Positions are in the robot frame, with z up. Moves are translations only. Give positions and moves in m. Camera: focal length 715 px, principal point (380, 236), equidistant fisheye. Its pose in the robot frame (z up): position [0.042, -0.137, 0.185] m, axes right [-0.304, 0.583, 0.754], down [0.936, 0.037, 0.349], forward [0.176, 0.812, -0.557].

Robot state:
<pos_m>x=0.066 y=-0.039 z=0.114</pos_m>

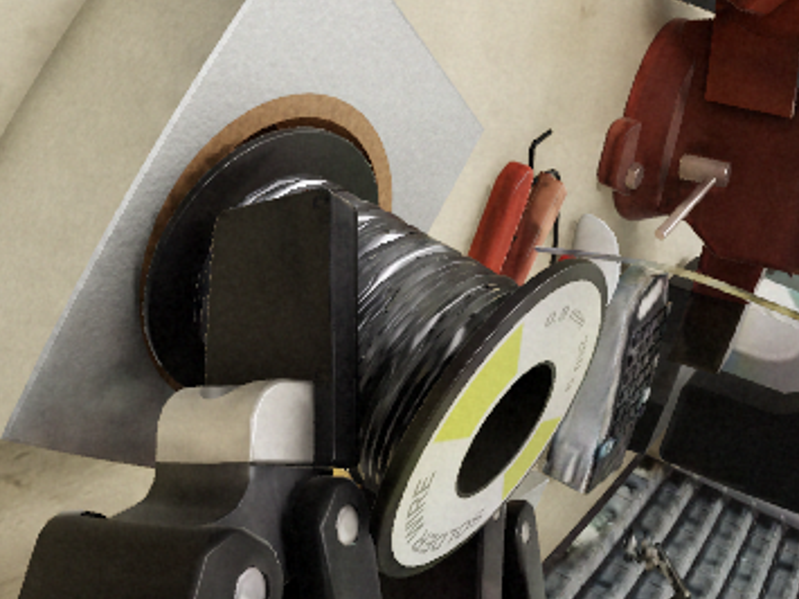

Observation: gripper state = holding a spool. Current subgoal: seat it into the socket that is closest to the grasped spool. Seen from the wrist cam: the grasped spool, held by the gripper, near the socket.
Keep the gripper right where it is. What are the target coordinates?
x=0.066 y=-0.039 z=0.114
